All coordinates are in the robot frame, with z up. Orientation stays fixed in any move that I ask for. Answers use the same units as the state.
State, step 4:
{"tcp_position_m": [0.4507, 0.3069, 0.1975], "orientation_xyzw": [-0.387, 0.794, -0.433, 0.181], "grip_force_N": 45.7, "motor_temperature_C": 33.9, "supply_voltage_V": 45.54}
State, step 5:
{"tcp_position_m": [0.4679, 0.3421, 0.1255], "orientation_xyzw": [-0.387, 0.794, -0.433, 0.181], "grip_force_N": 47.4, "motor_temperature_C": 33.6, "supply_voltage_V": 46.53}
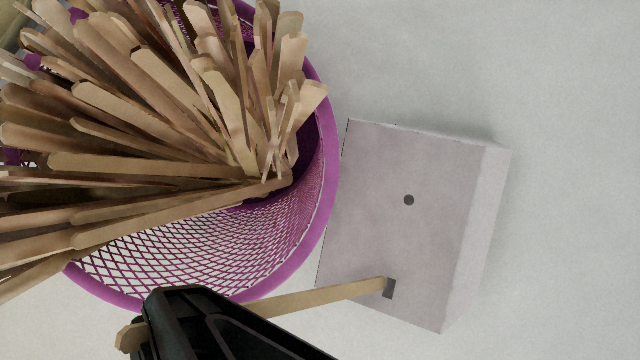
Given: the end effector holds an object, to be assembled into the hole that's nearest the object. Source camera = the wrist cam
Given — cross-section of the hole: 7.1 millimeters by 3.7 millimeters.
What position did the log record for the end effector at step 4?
[0.4507, 0.3069, 0.1975]
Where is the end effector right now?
[0.4679, 0.3421, 0.1255]
